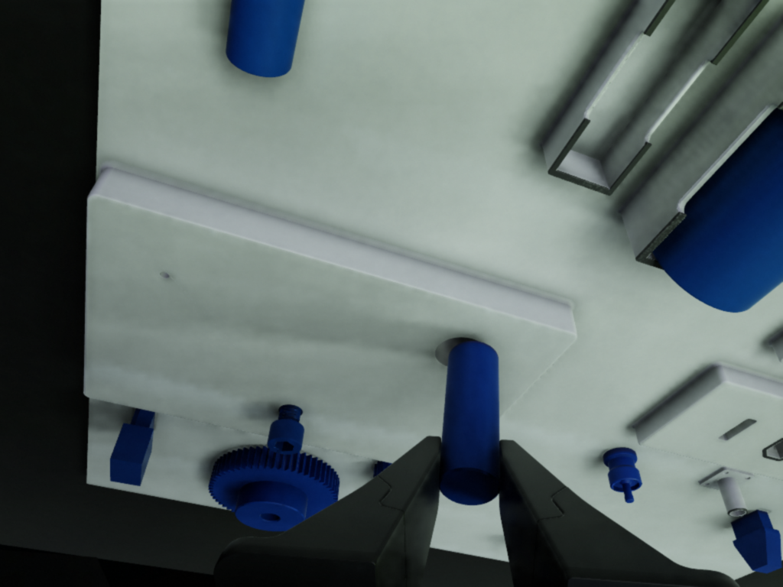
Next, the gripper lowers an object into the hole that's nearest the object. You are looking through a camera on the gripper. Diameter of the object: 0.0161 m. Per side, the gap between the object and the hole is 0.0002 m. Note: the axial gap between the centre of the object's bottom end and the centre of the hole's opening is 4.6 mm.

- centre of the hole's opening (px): [460, 353]
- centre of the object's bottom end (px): [473, 358]
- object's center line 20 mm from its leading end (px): [471, 404]
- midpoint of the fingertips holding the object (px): [470, 448]
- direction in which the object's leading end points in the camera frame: [0.13, -0.61, 0.78]
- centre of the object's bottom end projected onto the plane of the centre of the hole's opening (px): [472, 347]
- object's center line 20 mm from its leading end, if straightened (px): [476, 411]
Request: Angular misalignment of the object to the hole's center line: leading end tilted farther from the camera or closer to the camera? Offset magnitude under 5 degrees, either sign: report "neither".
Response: farther
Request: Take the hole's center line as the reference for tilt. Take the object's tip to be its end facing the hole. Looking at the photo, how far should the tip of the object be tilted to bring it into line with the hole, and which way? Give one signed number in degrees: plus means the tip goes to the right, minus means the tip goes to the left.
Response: -4°
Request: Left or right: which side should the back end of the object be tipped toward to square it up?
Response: Right
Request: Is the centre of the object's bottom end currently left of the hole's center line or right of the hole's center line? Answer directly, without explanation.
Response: right
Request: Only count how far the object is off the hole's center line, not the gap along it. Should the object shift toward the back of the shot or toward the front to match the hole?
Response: Toward the back
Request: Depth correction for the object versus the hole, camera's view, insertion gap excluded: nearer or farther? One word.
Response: farther
